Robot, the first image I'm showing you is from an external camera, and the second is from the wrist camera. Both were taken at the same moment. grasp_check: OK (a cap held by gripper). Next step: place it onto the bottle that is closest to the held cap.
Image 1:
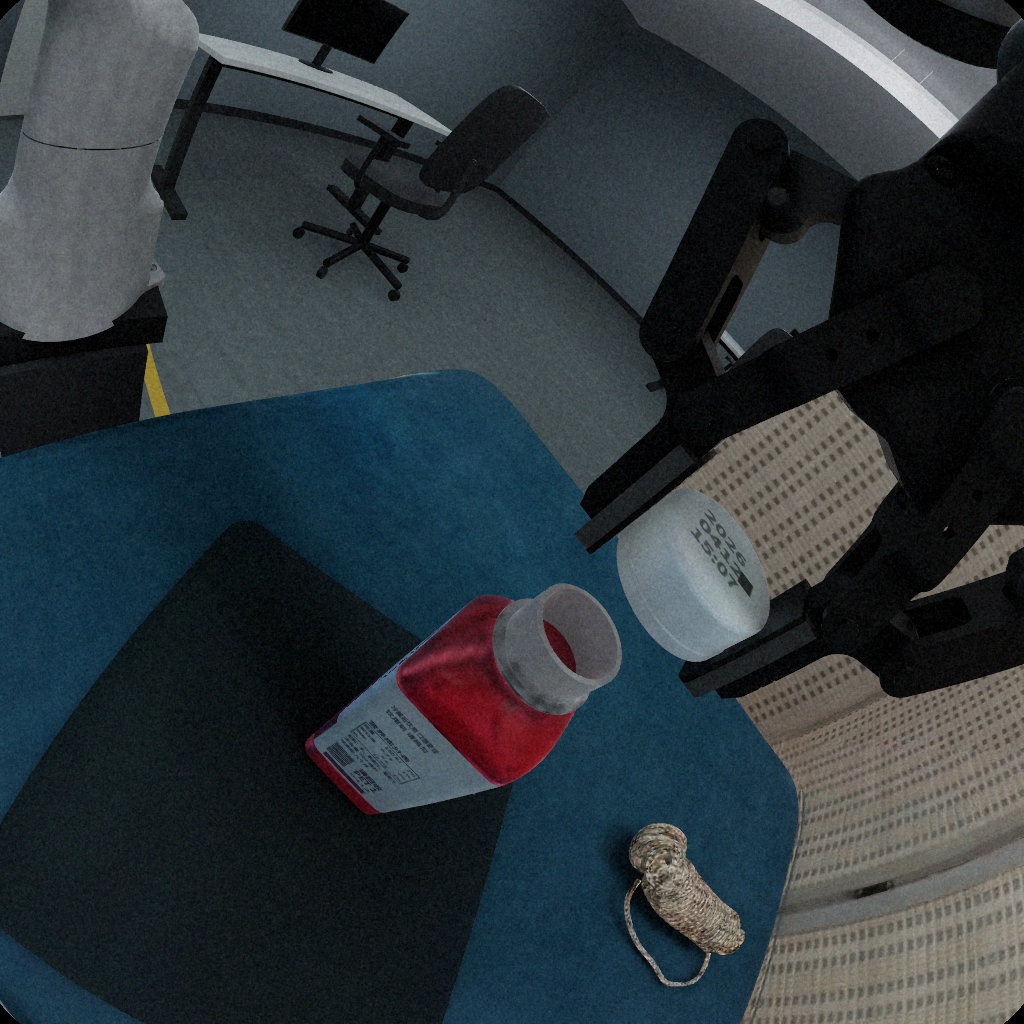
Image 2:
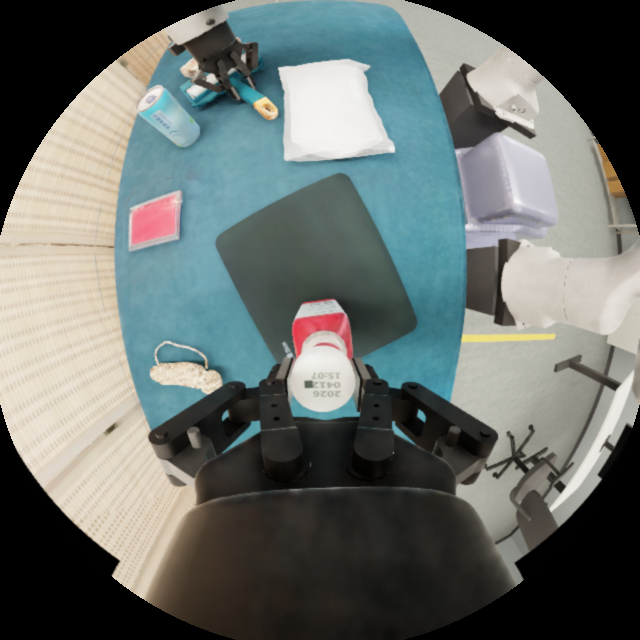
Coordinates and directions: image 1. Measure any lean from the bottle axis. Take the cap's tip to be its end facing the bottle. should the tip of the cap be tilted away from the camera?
no
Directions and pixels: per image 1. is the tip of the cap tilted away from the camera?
yes
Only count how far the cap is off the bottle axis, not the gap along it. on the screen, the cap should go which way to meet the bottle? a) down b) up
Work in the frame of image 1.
b
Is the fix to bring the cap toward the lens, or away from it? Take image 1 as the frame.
Away from the lens, 2.4 mm.
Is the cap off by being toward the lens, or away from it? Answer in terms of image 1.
Toward the lens, 2.4 mm.
